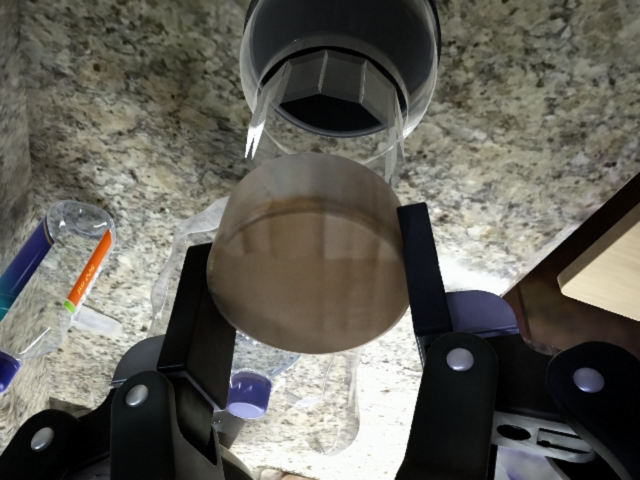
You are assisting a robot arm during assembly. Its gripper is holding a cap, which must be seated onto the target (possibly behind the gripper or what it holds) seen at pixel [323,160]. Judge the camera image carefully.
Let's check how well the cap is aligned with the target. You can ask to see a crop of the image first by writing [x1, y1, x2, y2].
[200, 0, 580, 380]
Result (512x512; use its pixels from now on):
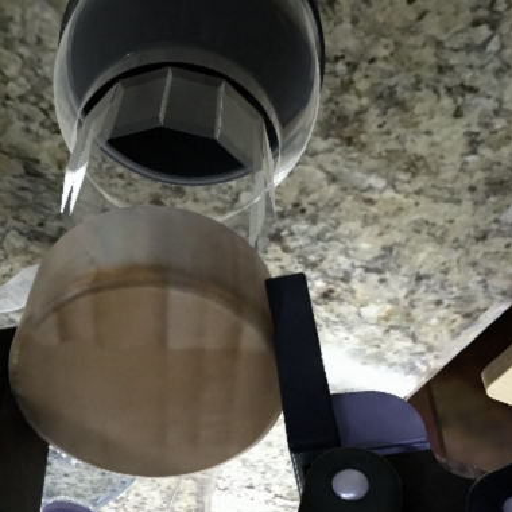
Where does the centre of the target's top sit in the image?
[166, 216]
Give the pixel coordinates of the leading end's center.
[154, 313]
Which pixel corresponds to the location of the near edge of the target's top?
[181, 118]
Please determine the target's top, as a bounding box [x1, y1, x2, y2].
[61, 117, 272, 294]
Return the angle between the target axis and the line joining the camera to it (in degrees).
36 degrees
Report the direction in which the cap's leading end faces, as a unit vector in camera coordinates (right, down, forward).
[0.04, -0.62, 0.78]
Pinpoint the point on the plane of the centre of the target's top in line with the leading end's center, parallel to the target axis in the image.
[161, 268]
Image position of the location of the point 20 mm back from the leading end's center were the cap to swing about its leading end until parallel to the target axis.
[142, 389]
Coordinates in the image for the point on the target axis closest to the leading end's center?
[158, 260]
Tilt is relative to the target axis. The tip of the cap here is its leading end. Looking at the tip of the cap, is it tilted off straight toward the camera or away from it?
Away
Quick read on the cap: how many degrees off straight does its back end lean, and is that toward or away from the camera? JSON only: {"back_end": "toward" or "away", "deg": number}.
{"back_end": "toward", "deg": 7}
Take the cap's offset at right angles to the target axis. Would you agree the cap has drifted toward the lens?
No
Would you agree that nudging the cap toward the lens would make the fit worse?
No
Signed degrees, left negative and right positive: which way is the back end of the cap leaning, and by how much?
+2°
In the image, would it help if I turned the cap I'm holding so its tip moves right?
Yes
